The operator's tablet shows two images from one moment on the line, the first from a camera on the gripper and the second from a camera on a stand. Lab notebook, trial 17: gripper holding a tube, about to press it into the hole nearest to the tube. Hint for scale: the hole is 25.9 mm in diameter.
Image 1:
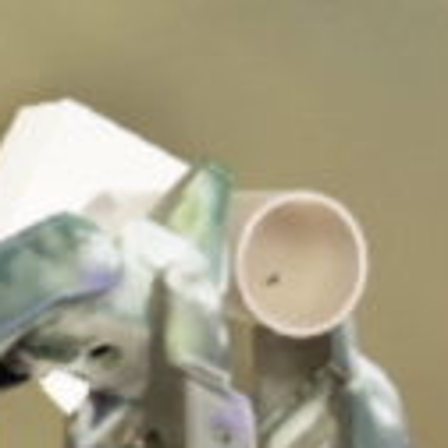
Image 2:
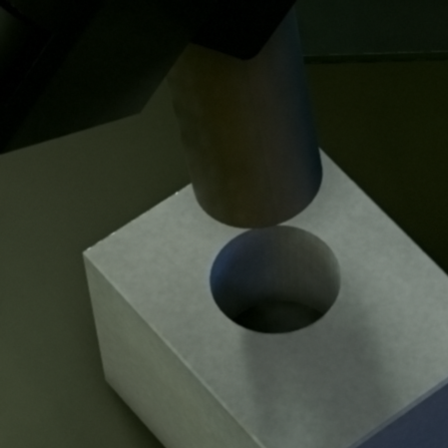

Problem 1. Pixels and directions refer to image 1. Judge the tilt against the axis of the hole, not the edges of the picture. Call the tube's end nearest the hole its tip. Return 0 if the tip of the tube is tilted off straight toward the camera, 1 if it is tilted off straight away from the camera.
1
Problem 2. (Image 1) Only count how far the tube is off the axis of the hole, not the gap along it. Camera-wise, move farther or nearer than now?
Farther
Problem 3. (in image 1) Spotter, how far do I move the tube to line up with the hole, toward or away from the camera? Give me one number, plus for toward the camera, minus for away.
-2.9 mm
